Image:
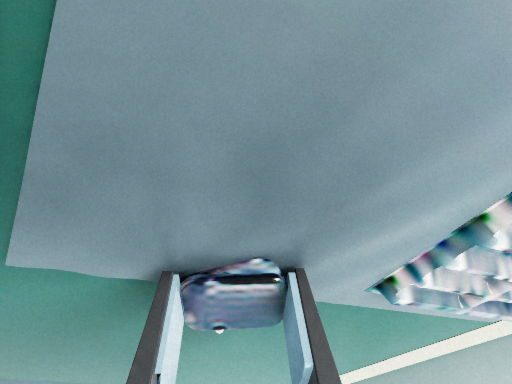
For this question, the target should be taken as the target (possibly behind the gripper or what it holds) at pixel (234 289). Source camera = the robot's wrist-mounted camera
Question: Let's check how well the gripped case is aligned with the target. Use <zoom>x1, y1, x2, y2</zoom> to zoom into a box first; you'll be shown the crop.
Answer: <zoom>150, 180, 340, 370</zoom>
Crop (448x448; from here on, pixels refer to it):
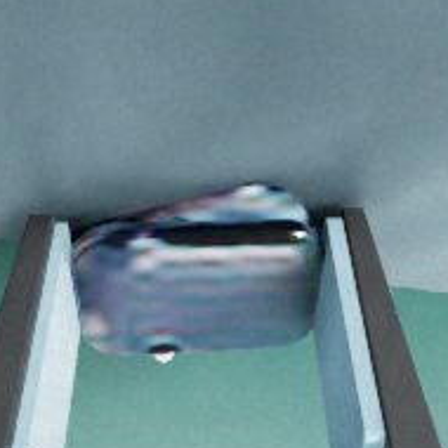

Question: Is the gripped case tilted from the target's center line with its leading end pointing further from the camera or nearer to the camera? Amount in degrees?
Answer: 11 degrees further

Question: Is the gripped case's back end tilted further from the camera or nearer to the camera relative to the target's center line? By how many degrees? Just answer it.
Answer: 11 degrees nearer

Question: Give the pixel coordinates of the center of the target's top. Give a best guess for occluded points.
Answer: (198, 259)

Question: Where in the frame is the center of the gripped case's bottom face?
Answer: (199, 280)

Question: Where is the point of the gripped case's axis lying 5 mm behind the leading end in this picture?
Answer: (199, 303)

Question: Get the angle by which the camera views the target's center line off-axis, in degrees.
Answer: 65

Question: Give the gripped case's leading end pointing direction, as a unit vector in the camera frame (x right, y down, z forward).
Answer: [-0.07, -0.59, 0.81]

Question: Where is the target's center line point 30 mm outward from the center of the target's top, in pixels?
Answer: (202, 431)

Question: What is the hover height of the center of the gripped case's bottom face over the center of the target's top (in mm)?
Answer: 4.1

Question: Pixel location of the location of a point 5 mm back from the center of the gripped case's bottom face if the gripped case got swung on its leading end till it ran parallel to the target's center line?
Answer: (199, 306)

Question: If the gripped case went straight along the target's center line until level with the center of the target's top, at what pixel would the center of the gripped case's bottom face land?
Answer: (198, 259)
